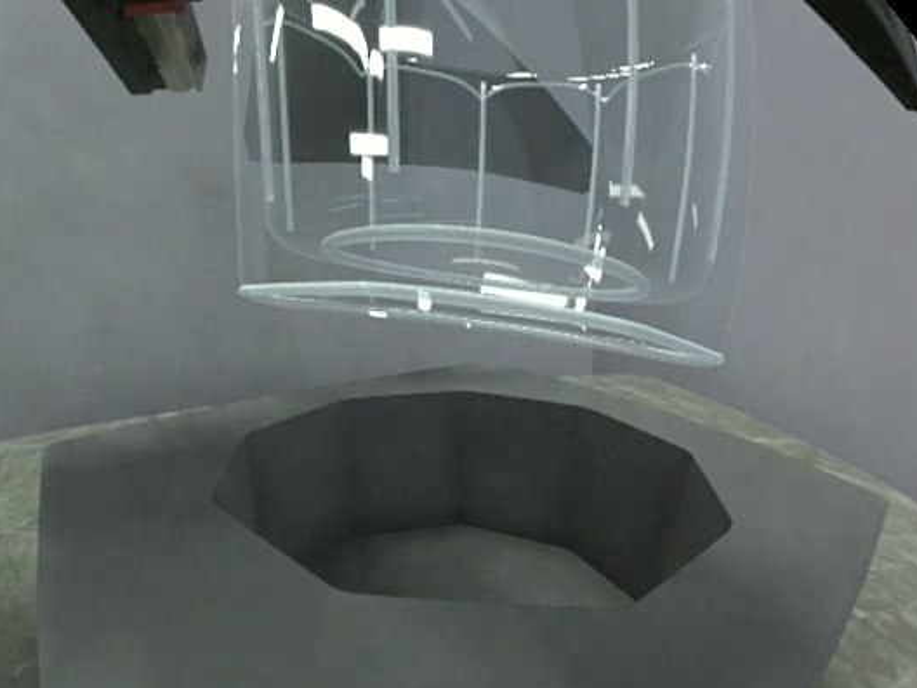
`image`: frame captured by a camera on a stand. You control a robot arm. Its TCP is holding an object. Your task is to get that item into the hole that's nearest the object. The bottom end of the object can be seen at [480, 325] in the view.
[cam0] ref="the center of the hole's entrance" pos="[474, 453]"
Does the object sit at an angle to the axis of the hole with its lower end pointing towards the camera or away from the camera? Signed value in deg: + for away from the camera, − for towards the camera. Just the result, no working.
-8.3
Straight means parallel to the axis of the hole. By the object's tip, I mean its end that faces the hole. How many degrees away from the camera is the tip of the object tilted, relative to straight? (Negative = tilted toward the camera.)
-8.3°
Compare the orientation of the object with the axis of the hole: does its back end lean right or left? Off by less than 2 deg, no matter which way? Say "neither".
right
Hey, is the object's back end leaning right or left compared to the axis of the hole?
right
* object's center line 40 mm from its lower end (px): [493, 59]
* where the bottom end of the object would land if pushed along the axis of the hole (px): [476, 452]
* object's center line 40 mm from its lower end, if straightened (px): [462, 41]
